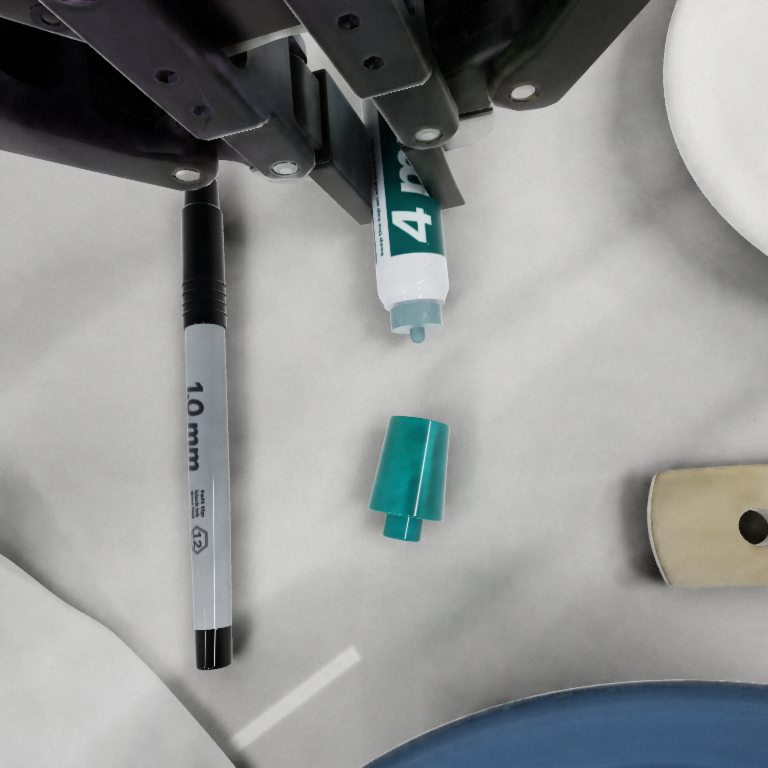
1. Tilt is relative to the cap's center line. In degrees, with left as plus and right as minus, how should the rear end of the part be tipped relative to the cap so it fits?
-14°

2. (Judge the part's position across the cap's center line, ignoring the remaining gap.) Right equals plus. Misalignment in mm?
-3.2 mm

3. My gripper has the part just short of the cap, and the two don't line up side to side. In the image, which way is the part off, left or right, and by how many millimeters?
Left, 3.2 mm

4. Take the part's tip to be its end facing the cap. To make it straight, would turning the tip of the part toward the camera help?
Yes

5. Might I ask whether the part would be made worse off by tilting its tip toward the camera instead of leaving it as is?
No

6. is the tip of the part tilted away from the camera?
yes
